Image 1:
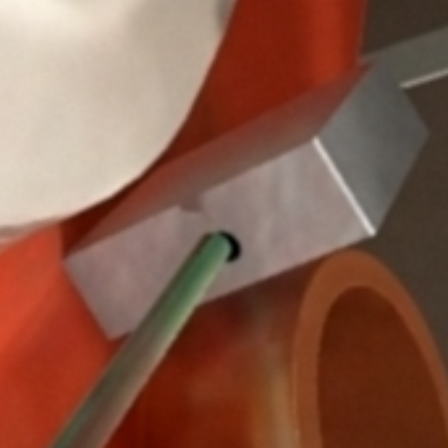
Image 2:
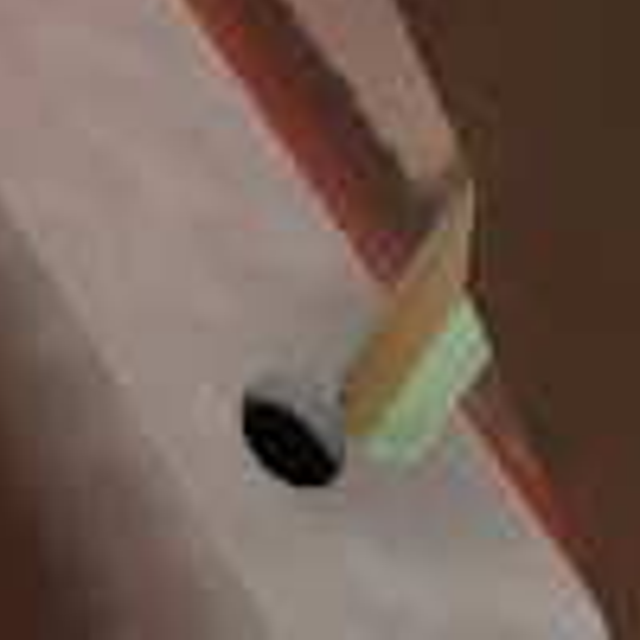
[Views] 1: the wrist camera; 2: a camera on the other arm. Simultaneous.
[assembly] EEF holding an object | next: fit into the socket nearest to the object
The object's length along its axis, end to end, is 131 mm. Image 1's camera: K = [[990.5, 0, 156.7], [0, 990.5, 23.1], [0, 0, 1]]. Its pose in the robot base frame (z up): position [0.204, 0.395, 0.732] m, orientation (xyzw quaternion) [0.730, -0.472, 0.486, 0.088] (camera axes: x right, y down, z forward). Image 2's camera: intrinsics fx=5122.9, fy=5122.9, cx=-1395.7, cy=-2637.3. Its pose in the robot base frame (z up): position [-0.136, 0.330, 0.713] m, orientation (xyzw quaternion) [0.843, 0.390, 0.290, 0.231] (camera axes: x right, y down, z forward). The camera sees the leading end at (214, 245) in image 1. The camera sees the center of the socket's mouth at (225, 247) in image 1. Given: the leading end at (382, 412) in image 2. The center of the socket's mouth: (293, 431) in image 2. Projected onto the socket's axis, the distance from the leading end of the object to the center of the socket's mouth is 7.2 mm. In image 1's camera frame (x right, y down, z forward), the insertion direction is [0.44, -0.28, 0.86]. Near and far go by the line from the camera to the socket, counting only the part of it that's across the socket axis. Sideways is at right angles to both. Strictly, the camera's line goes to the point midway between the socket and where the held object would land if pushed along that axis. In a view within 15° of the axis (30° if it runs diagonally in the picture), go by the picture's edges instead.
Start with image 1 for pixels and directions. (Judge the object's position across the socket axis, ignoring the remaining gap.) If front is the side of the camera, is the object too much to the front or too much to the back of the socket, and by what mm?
Too much to the front, 4.0 mm.
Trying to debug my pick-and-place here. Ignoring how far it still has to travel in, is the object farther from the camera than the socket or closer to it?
Closer
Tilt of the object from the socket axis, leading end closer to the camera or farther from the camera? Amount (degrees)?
1 deg closer
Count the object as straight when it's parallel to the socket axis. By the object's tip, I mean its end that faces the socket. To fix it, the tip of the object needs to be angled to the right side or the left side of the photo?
It needs to be angled to the right side.
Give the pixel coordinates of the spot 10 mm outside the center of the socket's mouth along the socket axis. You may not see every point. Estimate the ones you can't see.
(207, 269)
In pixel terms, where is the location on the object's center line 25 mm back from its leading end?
(167, 314)
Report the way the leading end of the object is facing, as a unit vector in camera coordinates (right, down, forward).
[0.40, -0.33, 0.85]
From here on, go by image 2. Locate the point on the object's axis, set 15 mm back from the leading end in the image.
(433, 333)
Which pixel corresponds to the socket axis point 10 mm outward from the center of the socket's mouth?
(331, 376)
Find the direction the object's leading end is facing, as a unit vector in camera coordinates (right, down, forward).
[-0.02, 0.76, 0.65]
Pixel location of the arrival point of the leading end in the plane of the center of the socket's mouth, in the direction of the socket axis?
(354, 451)
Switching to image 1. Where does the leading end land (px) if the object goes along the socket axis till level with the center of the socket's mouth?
(227, 229)
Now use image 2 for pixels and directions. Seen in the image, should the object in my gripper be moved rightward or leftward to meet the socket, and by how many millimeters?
Leftward, 4.3 mm
